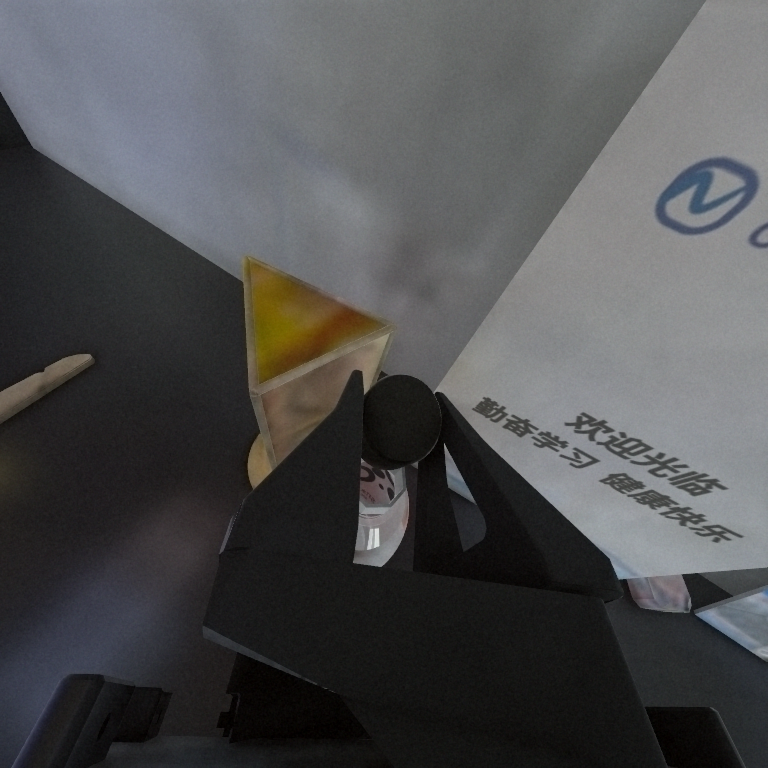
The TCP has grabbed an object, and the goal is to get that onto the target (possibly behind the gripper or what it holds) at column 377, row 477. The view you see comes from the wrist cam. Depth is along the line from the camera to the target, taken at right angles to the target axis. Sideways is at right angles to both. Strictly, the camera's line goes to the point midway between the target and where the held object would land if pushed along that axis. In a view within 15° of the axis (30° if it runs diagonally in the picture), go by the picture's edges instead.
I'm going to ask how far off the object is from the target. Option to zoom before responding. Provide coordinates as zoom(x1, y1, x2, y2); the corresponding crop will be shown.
zoom(280, 380, 490, 590)
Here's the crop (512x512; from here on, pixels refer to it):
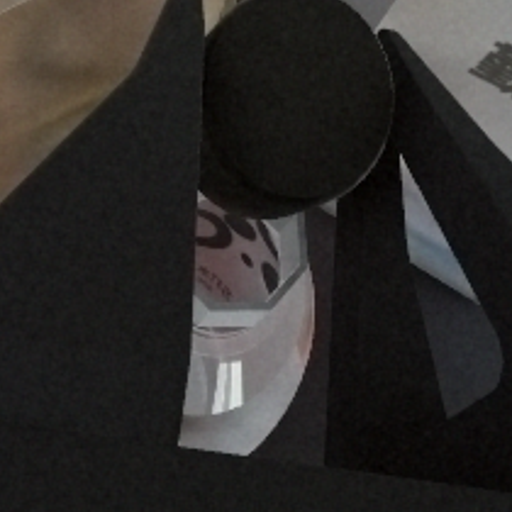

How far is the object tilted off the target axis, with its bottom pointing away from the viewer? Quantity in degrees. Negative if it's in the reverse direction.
10

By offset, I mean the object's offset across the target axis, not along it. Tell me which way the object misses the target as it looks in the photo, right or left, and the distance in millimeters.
Left, 6.7 millimeters

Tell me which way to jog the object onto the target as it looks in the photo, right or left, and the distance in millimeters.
Right, 6.7 millimeters

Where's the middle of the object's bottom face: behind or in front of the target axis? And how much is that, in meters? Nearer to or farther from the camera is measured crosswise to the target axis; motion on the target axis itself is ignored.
behind, 0.0091 m

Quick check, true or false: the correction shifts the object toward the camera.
True
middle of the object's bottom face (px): (265, 113)
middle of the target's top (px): (237, 236)
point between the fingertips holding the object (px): (279, 28)
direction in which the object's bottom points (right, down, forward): [-0.30, 0.31, 0.90]
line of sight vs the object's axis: 22°
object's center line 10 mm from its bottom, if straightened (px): (281, 84)
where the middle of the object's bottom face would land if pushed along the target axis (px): (230, 176)
